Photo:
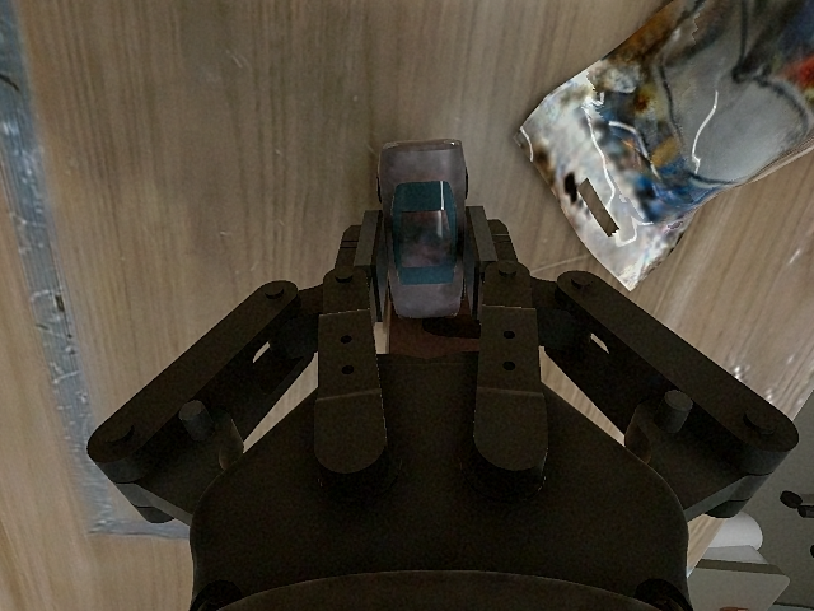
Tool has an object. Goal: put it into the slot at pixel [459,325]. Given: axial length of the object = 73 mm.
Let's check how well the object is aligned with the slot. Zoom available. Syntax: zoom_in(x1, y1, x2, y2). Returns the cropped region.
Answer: zoom_in(220, 80, 570, 430)
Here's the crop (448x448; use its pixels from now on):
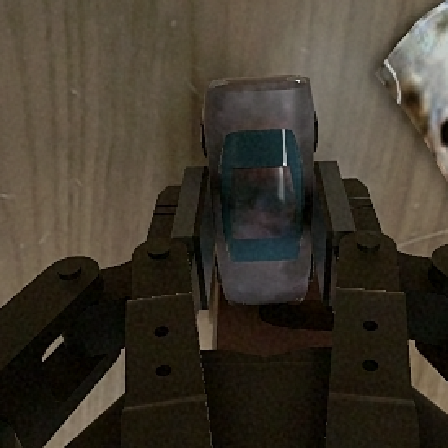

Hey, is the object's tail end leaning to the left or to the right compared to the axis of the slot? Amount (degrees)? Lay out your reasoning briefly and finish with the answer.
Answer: Leading end at (265, 302)
50 mm back along its center line: (260, 161)
If it were straight, that would be at (290, 164)
The difference has a component of 30.0 px to the left
At about 3.77 px/mm, that's 30.0 / 3.77 = 8.0 mm
Its tail end leans asin(8.0 / 50) = 9° that way, so its leading end points to the right
Final answer: 9 deg left
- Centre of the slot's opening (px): (306, 314)
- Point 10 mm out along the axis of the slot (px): (312, 291)
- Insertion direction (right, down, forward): [-0.10, 0.74, 0.66]
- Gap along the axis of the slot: 1.7 mm
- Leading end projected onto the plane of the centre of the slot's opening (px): (265, 305)
